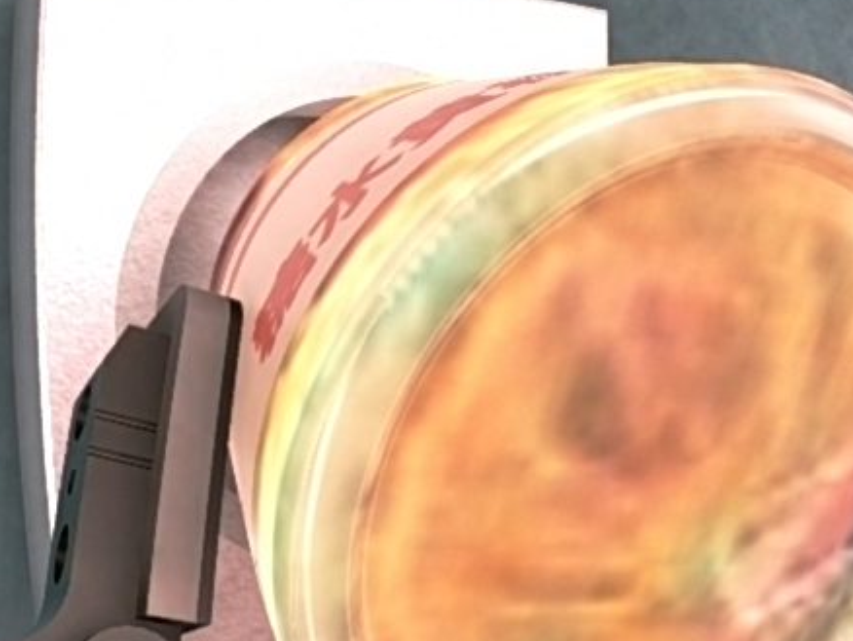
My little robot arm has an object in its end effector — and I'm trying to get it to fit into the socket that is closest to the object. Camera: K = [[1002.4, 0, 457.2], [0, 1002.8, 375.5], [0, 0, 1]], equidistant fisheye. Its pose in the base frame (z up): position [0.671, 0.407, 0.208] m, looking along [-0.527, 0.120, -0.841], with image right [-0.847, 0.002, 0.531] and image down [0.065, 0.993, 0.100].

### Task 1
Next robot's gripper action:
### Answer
Swing the object's tail end 14 deg up in the image and 5 deg farther from the camera, pivoting on its leading end. Shift the object 7.3 mm farther from the camera. Then push it straight in.

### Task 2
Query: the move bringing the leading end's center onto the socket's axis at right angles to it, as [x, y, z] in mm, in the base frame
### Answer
[-7.1, 2.2, 0.0]

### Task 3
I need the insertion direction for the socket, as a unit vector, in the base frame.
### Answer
[0.00, 0.00, -1.00]

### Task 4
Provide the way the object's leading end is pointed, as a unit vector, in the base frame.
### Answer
[-0.12, -0.24, -0.96]

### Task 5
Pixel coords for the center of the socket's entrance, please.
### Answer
(372, 318)

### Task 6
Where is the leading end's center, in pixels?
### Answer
(440, 317)

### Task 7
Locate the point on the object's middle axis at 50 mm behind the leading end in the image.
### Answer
(615, 446)

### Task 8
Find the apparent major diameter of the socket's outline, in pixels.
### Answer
441 px

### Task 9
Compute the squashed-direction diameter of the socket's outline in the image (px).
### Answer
391 px

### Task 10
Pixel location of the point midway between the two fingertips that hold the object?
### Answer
(487, 380)

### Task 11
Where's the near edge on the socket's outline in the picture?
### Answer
(156, 297)

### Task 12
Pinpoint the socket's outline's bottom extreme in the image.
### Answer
(351, 536)

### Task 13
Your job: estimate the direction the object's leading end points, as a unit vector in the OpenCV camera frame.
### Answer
[-0.41, -0.34, 0.85]

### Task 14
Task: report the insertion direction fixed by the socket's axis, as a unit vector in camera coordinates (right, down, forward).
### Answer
[-0.53, -0.10, 0.84]

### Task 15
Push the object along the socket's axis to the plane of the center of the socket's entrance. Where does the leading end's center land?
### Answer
(338, 307)

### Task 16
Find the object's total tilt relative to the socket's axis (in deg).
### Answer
15 deg
